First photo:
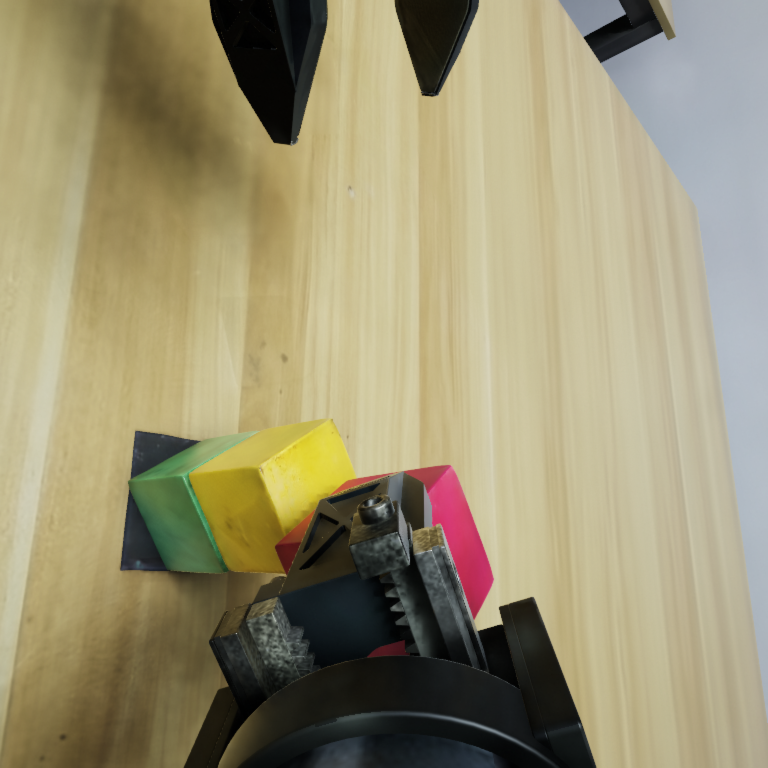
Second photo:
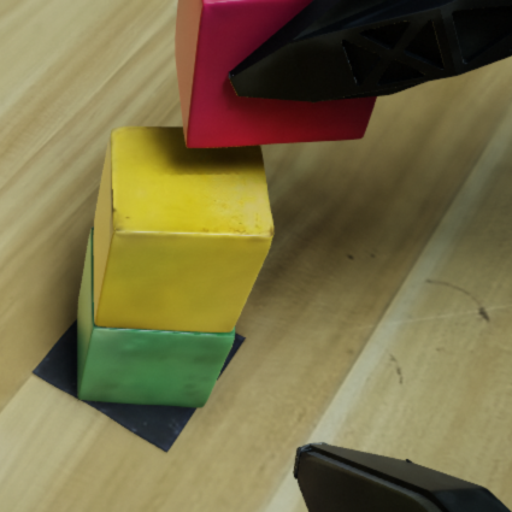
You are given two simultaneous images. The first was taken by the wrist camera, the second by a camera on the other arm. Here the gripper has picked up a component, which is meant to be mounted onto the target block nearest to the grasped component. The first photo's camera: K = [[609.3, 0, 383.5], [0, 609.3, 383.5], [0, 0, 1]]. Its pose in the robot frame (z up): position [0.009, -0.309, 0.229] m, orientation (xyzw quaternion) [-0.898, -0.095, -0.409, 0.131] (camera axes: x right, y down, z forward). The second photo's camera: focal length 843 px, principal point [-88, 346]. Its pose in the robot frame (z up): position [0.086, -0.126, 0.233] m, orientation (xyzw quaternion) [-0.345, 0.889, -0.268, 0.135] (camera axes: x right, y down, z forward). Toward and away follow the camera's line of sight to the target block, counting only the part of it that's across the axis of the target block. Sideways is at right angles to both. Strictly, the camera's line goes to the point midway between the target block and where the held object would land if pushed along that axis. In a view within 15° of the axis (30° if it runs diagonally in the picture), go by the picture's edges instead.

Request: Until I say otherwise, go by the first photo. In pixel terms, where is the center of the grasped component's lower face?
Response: [336, 566]
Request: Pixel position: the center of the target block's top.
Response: [319, 492]
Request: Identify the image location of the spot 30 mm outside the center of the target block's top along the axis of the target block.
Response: [388, 487]
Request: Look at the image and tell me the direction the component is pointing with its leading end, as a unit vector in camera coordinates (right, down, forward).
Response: [-0.82, 0.19, 0.54]
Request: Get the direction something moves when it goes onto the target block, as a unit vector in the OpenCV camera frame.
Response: [-0.76, 0.16, 0.63]
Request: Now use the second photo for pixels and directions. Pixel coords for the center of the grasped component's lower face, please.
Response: [261, 92]
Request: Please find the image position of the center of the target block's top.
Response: [188, 176]
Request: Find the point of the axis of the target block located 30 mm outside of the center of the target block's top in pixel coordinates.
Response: [217, 77]
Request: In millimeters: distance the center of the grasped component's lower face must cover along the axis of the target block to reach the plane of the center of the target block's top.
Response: 13 mm
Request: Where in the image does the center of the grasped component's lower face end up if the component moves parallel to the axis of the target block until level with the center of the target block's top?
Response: [247, 132]
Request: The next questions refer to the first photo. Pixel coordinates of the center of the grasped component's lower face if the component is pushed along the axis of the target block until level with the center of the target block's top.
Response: [307, 565]
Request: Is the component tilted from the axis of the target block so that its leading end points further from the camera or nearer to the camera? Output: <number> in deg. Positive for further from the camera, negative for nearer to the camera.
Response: -6
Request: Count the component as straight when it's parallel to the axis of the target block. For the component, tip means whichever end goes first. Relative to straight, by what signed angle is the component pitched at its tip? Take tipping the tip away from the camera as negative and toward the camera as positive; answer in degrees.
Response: +6°
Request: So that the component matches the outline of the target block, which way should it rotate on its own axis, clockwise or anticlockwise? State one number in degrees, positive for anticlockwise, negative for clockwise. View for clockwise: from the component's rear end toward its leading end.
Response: 0
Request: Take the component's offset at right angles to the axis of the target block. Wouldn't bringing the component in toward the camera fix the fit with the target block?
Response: No
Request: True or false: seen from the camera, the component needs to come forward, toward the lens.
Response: False
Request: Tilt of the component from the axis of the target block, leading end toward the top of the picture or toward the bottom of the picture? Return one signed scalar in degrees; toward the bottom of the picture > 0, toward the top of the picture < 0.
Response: +3
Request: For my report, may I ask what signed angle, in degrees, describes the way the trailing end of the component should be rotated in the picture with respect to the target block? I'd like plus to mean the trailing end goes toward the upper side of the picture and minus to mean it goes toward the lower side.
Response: -3°
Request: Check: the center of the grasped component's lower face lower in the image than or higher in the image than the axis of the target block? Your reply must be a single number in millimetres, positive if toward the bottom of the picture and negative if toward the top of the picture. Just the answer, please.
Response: +23
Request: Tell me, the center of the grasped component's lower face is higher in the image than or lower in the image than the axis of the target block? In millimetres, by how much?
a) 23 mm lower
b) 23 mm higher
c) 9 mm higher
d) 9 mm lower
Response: a
